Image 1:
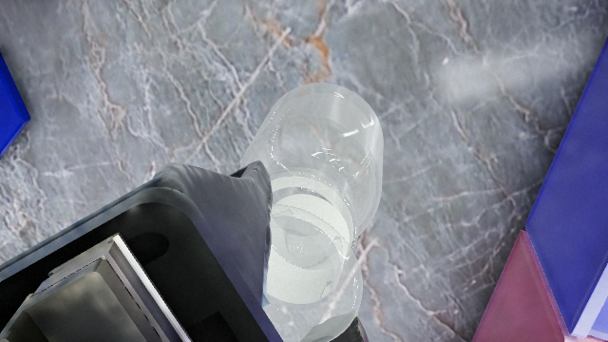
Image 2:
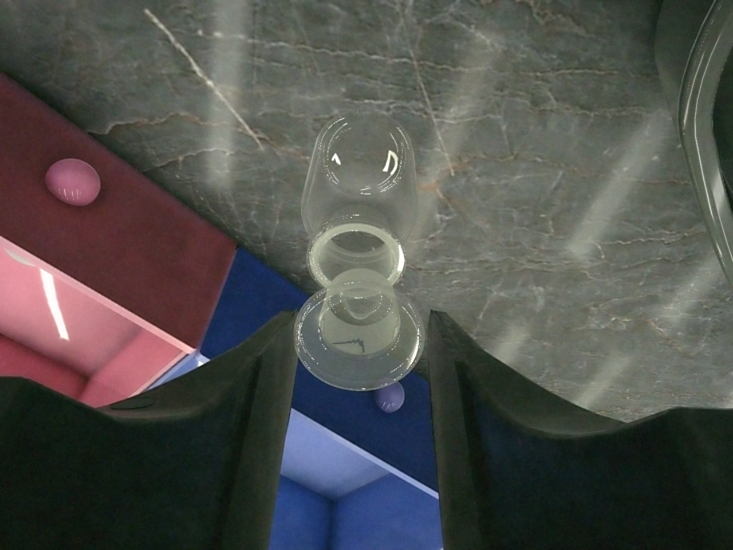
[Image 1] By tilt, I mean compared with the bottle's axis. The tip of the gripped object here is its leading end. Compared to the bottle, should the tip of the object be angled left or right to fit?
Left.
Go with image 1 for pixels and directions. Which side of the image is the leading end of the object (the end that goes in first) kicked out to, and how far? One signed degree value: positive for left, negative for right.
-8°
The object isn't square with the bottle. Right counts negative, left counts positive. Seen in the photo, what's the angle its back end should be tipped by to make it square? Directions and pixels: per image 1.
-8°
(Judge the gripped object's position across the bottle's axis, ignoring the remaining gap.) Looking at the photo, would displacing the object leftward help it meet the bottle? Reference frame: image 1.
Yes
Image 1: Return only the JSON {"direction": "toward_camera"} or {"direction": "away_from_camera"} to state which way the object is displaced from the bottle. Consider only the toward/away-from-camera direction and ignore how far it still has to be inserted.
{"direction": "toward_camera"}
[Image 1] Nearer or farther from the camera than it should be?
nearer
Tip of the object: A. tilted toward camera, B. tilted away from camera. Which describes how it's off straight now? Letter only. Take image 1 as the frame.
A
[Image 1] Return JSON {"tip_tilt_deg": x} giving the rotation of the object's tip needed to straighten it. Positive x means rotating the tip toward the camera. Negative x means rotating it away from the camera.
{"tip_tilt_deg": -6}
